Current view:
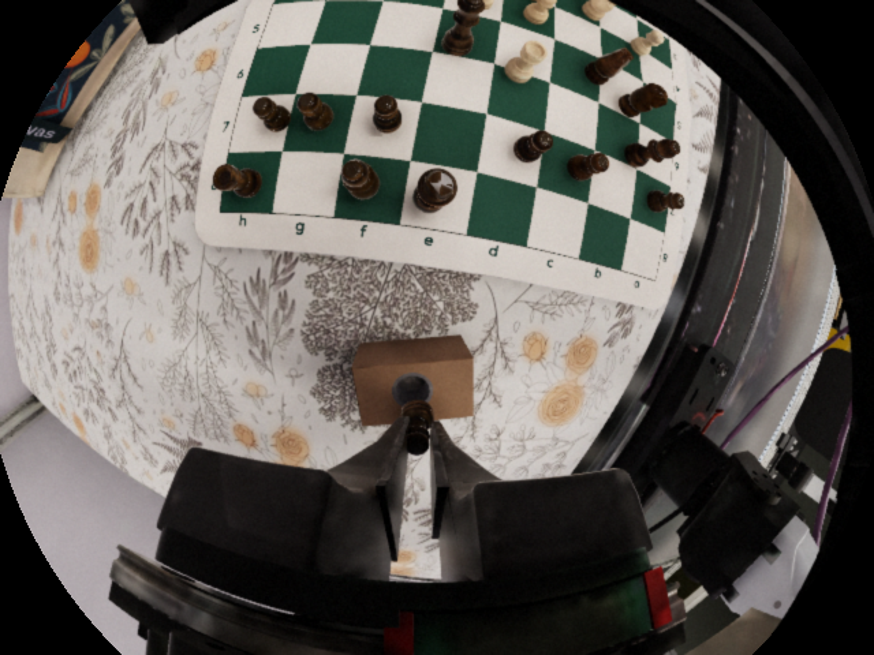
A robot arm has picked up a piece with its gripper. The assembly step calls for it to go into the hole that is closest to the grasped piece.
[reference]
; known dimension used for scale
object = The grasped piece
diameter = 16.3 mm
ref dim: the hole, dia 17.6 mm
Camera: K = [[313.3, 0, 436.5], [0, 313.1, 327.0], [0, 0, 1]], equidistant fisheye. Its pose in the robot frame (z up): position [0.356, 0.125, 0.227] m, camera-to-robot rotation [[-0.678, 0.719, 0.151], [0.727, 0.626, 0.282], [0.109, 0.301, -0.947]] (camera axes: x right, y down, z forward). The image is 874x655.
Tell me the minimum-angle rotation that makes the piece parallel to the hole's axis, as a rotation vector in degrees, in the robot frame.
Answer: [-1, -5, 0]

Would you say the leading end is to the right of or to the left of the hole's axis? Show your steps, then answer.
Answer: Leading end at [417, 412], hole at [412, 391]
Gap along the axis ≈ 8.6 mm
Pushed straight in, it lands at [416, 403]
Its miss has a component of 3.0 px right
Scale that way ≈ 1.93 px/mm
Offset = 3.0 / 1.93 = 1.6 mm
Answer: Right

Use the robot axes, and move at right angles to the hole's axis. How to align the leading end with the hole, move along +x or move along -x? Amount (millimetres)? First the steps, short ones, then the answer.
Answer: Move right ≈ -1.6 mm, along [-0.72, 0.70, 0.00]
Move to the far side ≈ -7.9 mm, along [0.70, 0.72, 0.00]
x: -1.6 × -0.72 + -7.9 × 0.7 = -4.4 mm
Answer: -x, 4.4 mm

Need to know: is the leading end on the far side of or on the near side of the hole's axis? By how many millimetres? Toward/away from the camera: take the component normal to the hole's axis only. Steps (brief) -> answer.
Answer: Leading end at [417, 412], hole at [412, 391]
Gap along the axis ≈ 8.6 mm
Pushed straight in, it lands at [416, 403]
Its miss has a component of 13.1 px to the far side
Scale that way ≈ 1.65 px/mm
Offset = 13.1 / 1.65 = 7.9 mm
Answer: Far side, 7.9 mm

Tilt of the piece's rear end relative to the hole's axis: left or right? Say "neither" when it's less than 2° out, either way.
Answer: Left

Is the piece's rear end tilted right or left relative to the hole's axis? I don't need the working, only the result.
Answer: Left

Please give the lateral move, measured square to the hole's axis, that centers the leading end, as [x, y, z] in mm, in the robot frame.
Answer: [-4.4, -6.8, 0.0]

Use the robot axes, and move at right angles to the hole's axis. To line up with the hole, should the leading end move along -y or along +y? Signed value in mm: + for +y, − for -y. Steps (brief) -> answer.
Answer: Move right ≈ -1.6 mm, along [-0.72, 0.70, 0.00]
Move to the far side ≈ -7.9 mm, along [0.70, 0.72, 0.00]
y: -1.6 × 0.7 + -7.9 × 0.72 = -6.8 mm
Answer: -6.8

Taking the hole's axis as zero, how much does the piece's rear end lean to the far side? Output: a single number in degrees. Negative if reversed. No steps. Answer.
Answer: +3
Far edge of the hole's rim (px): [413, 405]
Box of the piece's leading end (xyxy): [401, 399, 433, 425]
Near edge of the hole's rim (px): [411, 376]
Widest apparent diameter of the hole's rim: 34 px
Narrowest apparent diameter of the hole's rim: 30 px
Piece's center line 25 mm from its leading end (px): [416, 445]
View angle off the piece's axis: 36°
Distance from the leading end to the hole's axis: 8.1 mm
